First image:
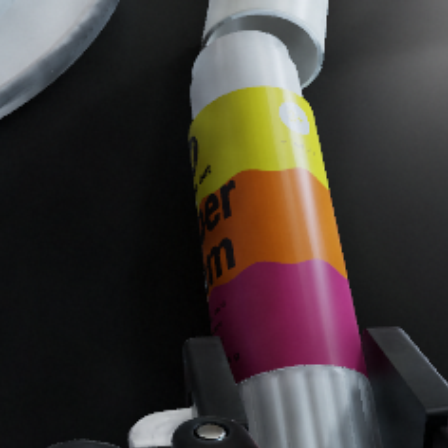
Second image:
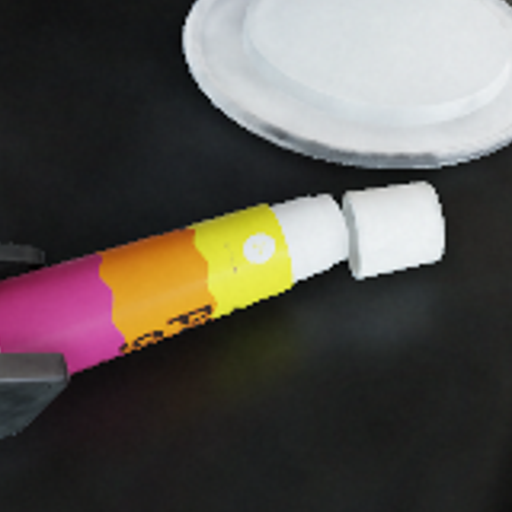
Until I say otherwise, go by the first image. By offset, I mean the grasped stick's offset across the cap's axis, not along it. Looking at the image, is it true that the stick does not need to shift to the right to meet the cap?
No
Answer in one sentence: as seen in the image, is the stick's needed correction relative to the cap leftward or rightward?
Its needed correction is rightward.
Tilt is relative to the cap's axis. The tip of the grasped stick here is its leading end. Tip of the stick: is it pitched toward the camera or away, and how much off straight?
Away, 2°
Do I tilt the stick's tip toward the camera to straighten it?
Yes.
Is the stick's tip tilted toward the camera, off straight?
No.
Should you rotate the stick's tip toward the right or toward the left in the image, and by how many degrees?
Toward the right, 13°
